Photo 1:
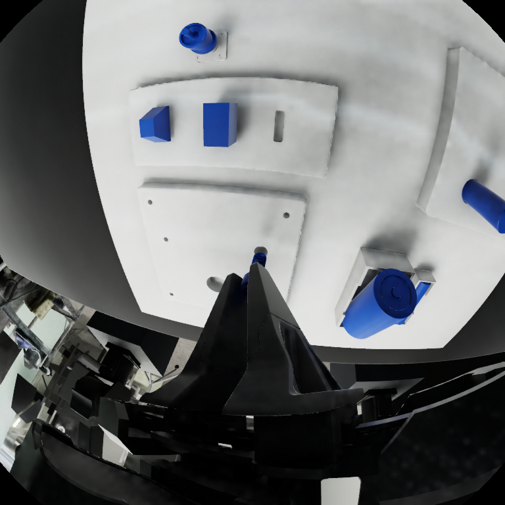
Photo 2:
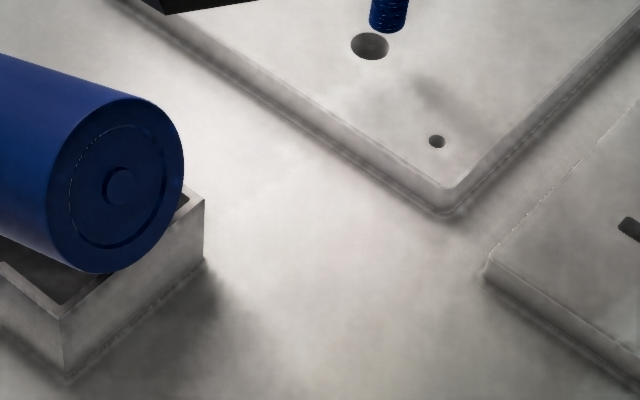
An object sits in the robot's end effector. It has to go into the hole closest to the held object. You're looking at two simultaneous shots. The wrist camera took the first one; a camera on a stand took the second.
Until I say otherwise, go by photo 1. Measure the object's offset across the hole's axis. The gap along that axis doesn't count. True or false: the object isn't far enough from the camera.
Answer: True
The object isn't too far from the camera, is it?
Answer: No, it isn't.
